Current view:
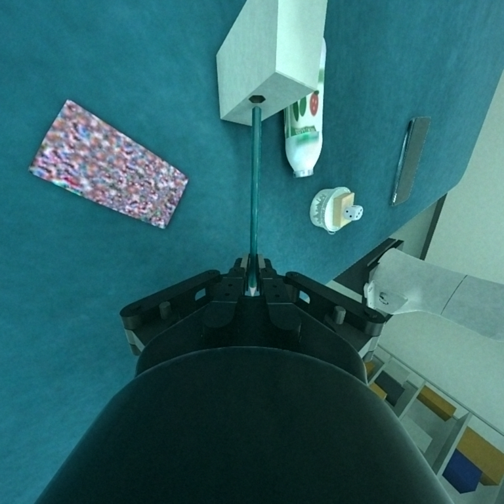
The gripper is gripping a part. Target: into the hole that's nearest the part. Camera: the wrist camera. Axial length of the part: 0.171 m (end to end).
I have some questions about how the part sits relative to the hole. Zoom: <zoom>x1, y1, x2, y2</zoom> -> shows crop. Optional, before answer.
<zoom>190, 60, 290, 160</zoom>
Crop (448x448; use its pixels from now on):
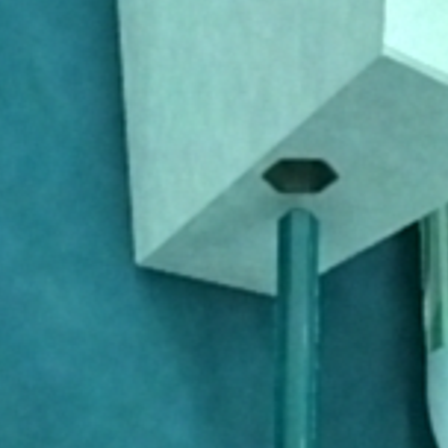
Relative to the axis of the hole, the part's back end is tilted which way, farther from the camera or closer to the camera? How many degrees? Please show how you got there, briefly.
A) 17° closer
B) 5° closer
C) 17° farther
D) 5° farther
Leading end at (298, 218)
20 mm back along its center line: (295, 354)
If it were straight, that would be at (298, 357)
The difference has a component of 2.4 px closer to the camera
At about 1.53 px/mm, that's 2.4 / 1.53 = 1.6 mm
Its back end leans asin(1.6 / 20) = 5° that way, so its leading end points farther from the camera
Answer: B
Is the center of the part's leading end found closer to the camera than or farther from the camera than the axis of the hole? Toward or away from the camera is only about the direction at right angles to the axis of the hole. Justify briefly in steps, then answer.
Leading end at (298, 218), hole at (300, 176)
Gap along the axis ≈ 3.4 mm
Pushed straight in, it lands at (298, 193)
Its miss has a component of 16.5 px farther from the camera
Scale that way ≈ 3.02 px/mm
Offset = 16.5 / 3.02 = 5.5 mm
Answer: Farther
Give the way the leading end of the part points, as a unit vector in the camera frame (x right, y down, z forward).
[0.02, -0.95, -0.31]
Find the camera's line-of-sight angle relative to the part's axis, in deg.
66°
